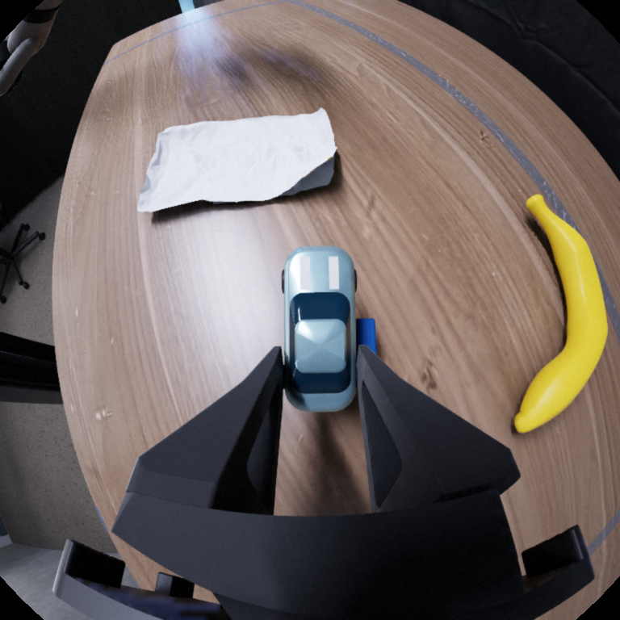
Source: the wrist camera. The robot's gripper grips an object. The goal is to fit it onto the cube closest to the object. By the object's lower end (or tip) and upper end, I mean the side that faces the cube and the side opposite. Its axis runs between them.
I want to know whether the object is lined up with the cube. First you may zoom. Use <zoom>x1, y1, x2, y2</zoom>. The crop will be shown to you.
<zoom>210, 240, 420, 450</zoom>
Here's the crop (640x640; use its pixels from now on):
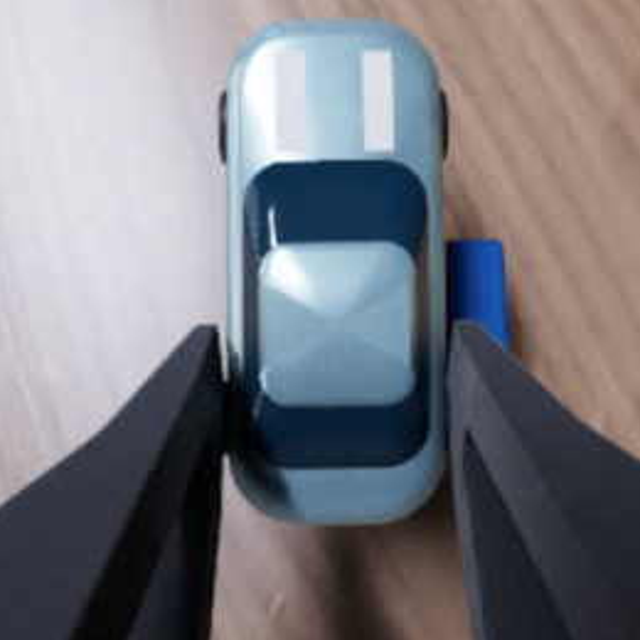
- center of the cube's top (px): [431, 316]
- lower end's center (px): [334, 272]
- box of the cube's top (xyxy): [348, 235, 514, 400]
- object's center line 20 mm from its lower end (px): [337, 269]
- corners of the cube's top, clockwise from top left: [348, 239], [505, 235], [514, 393], [352, 400]
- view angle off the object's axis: 2°
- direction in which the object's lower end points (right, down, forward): [0.01, 0.09, 1.00]
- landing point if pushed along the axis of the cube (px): [333, 283]
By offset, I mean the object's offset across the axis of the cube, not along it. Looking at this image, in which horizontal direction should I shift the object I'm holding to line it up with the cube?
To the right.
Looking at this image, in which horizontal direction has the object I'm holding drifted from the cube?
To the left.
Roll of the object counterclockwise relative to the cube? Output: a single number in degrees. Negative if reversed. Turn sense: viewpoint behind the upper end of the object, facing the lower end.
-1
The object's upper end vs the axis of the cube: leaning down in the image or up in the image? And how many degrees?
down, 10°
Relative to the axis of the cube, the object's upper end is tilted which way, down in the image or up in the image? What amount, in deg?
down, 10°
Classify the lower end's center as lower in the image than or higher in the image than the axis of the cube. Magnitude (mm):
higher, 5.4 mm
